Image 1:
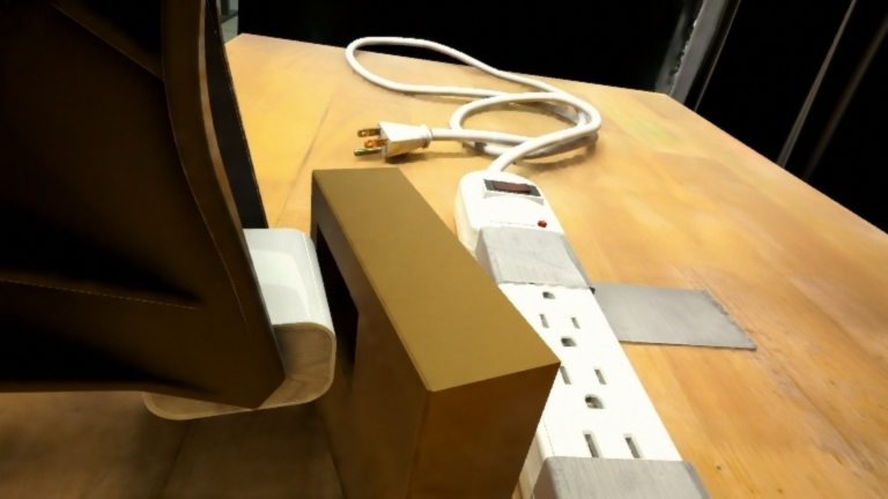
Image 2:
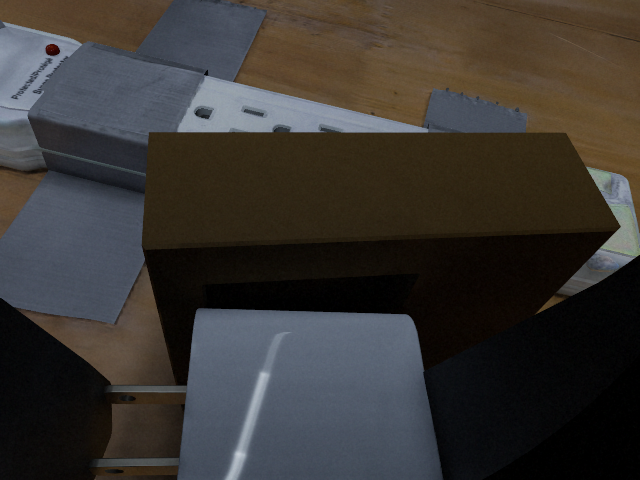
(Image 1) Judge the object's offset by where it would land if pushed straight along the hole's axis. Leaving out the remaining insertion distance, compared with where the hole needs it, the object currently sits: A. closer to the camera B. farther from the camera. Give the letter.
B
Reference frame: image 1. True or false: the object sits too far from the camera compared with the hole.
True
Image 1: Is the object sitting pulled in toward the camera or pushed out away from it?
Pushed out away from the camera, 3 mm.
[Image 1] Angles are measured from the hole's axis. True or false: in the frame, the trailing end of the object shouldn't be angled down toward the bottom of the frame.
False
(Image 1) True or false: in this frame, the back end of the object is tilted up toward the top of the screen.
True
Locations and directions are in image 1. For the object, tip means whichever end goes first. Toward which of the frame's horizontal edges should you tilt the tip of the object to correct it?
Toward the top edge
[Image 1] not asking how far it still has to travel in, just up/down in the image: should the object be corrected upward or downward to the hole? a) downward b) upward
b
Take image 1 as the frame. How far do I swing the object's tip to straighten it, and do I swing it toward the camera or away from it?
4°, away from the camera
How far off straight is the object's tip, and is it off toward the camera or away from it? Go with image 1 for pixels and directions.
4°, toward the camera
